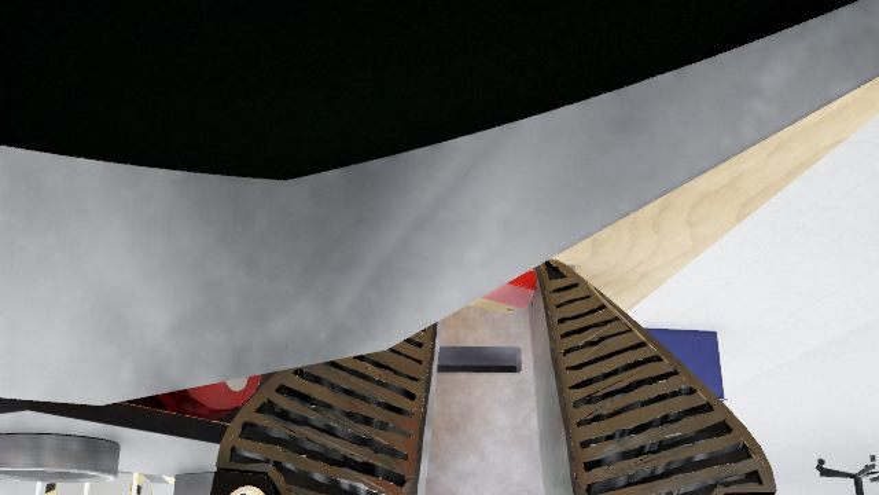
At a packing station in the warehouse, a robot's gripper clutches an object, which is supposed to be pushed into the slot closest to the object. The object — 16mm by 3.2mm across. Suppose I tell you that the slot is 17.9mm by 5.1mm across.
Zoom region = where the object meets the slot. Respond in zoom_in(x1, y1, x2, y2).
zoom_in(400, 220, 570, 390)
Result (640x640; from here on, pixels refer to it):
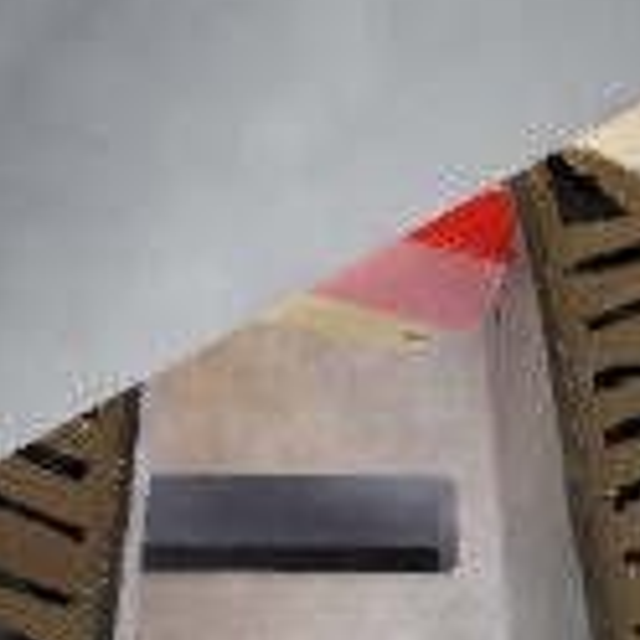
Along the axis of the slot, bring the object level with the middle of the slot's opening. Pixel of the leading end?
[300, 357]
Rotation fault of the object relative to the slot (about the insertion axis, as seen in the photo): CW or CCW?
CW
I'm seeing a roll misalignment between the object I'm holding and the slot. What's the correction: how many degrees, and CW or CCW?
14° CCW
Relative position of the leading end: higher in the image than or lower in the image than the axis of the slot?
higher
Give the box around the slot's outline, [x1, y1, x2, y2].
[106, 473, 458, 573]
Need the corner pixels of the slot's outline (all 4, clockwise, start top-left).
[108, 473], [456, 475], [458, 573], [106, 570]
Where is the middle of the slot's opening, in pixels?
[282, 523]
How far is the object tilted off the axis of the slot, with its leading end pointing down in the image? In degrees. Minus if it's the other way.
-5
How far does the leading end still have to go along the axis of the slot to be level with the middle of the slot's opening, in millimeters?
Unclear when looking along the axis: probably 0 to 17 mm. A side view would settle it.
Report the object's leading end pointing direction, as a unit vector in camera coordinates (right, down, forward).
[-0.01, 0.24, 0.97]
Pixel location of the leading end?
[303, 305]
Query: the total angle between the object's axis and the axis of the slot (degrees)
6 degrees
